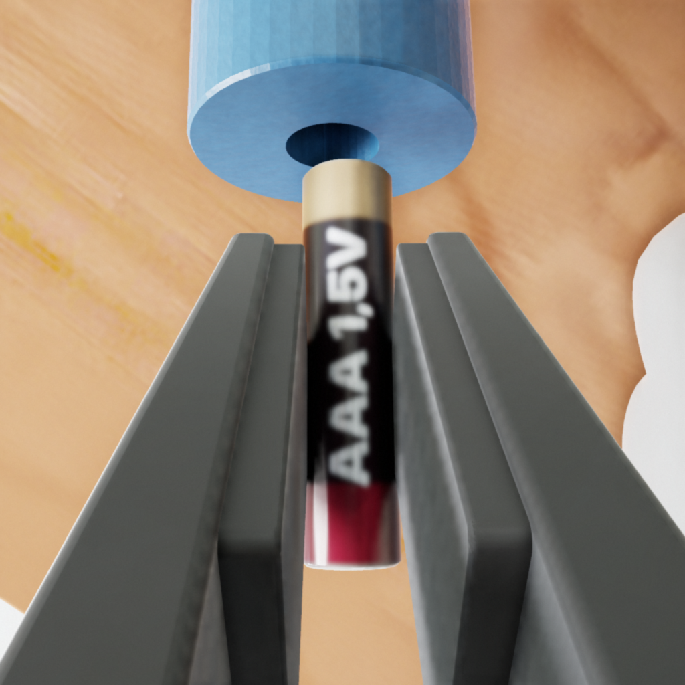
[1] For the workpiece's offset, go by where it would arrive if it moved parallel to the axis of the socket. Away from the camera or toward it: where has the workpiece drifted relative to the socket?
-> Toward it
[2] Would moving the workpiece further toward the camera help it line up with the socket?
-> No
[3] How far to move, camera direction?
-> 3 mm away from the camera.
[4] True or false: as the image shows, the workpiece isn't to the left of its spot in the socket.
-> True
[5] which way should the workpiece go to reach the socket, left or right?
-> left
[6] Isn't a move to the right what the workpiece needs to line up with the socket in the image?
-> No
